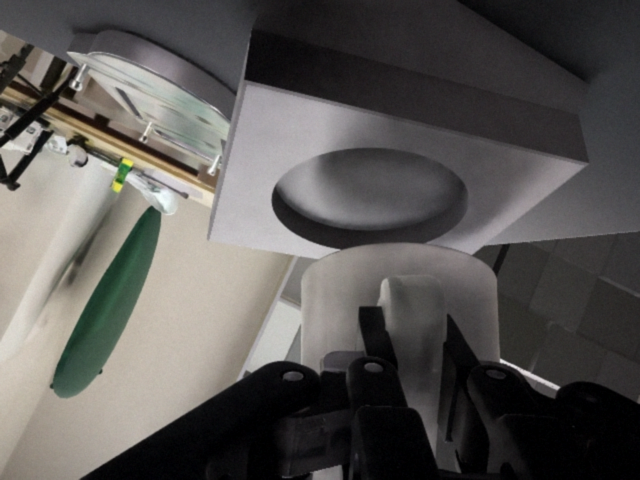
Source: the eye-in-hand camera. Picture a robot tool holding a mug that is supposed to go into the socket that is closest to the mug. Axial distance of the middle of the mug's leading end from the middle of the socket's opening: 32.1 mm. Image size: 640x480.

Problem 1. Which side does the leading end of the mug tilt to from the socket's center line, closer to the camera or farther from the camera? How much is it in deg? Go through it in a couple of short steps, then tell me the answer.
If it were straight, the mug would be seen about 67° from end-on
It's seen about 68° from end-on
Its back end leans 68 - 67 = 1° farther from the camera, so its leading end points closer to the camera
Answer: 1° closer

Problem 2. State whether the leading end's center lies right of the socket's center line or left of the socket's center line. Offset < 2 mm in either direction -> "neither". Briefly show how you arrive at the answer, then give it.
Leading end at (396, 284), socket at (368, 208)
Gap along the axis ≈ 32.1 mm
Pushed straight in, it lands at (395, 221)
Its miss has a component of 26.7 px right
Scale that way ≈ 2.19 px/mm
Offset = 26.7 / 2.19 = 12.2 mm
Answer: right

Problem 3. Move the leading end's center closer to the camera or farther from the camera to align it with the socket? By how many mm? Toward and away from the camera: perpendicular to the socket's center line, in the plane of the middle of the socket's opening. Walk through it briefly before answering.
Leading end at (396, 284), socket at (368, 208)
Gap along the axis ≈ 32.1 mm
Pushed straight in, it lands at (395, 221)
Its miss has a component of 13.4 px farther from the camera
Scale that way ≈ 1.1 px/mm
Offset = 13.4 / 1.1 = 12.2 mm
Answer: 12.2 mm closer

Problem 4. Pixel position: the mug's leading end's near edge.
(398, 240)

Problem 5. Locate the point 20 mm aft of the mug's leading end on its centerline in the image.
(397, 327)

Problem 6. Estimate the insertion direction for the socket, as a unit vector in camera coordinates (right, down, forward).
[0.05, -0.88, 0.46]

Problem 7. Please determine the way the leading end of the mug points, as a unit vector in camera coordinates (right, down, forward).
[0.05, -0.89, 0.45]

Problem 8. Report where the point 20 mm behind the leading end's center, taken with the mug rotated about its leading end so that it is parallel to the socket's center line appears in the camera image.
(397, 327)
